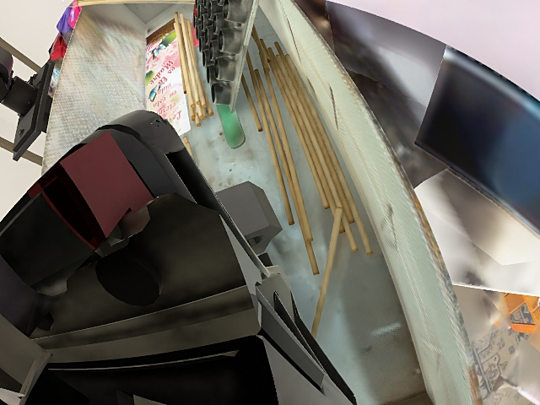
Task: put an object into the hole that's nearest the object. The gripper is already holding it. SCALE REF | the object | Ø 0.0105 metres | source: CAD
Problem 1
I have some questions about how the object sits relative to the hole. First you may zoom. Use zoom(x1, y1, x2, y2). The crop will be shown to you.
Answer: zoom(200, 190, 300, 290)
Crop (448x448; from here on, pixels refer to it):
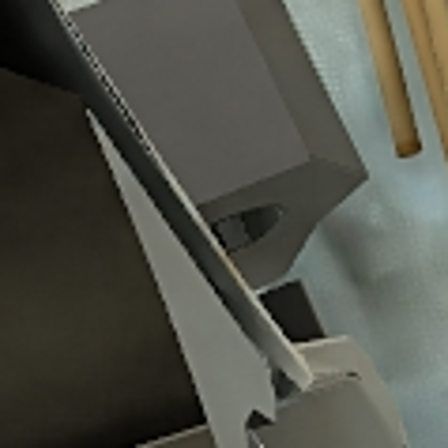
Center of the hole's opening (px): [229, 235]
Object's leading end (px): [259, 298]
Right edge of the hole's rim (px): [282, 211]
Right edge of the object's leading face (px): [302, 279]
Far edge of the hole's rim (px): [235, 249]
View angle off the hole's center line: 74.5 degrees
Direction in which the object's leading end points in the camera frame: [-0.42, -0.88, 0.23]
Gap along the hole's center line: 5.6 mm
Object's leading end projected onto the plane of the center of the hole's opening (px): [239, 254]
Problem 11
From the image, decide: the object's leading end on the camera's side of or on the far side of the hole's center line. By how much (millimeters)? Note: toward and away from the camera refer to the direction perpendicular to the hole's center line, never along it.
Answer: Far side, 8.9 mm
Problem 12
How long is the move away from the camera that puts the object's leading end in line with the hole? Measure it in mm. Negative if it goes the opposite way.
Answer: -8.9
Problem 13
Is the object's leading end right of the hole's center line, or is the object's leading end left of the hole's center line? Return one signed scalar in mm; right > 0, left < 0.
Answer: 0.2
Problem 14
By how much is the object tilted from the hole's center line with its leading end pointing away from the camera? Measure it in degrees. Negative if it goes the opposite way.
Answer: -7.9
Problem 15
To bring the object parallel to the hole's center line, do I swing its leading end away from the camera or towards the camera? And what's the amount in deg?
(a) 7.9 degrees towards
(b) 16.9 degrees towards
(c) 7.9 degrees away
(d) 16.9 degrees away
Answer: c
